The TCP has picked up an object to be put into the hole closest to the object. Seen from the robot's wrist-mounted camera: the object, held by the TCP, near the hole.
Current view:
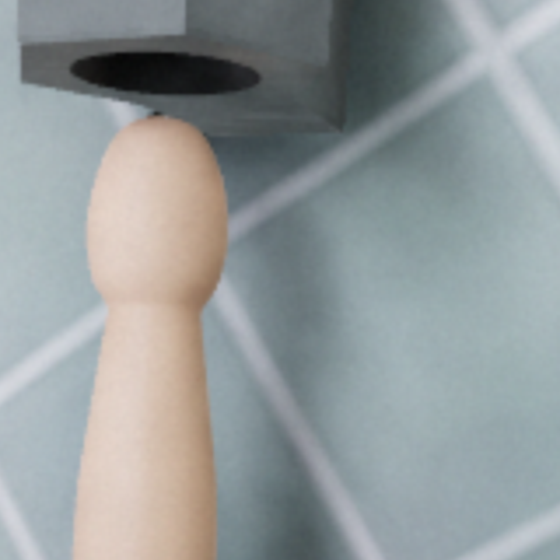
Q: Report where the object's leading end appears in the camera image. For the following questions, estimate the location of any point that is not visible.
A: [162, 119]
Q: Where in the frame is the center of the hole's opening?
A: [165, 74]
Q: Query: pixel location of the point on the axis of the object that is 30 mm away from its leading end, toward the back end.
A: [149, 429]
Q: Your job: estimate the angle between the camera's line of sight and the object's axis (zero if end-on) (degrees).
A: 80 deg
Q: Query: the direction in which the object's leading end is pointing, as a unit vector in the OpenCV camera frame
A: [0.04, -0.99, -0.14]
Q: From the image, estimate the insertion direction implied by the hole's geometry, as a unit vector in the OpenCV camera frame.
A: [0.04, -0.99, -0.13]
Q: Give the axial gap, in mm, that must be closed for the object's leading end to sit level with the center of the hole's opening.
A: 3.5 mm
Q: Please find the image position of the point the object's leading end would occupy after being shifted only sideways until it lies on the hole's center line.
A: [163, 113]
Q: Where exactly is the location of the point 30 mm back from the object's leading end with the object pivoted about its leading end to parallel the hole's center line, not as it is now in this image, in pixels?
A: [149, 429]
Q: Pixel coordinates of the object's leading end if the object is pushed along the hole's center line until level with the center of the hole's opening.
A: [163, 81]
